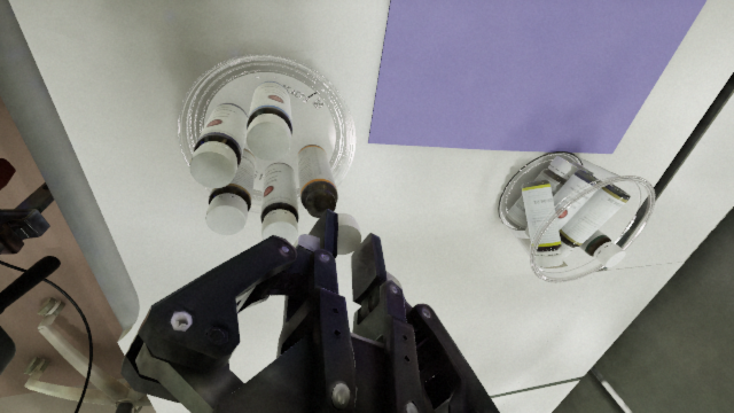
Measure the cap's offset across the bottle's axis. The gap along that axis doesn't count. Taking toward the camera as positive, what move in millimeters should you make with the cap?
8 mm

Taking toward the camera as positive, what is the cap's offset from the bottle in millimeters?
-8 mm

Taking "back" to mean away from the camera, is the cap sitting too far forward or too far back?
too far back

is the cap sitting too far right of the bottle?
yes

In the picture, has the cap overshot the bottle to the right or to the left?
It has overshot to the right.
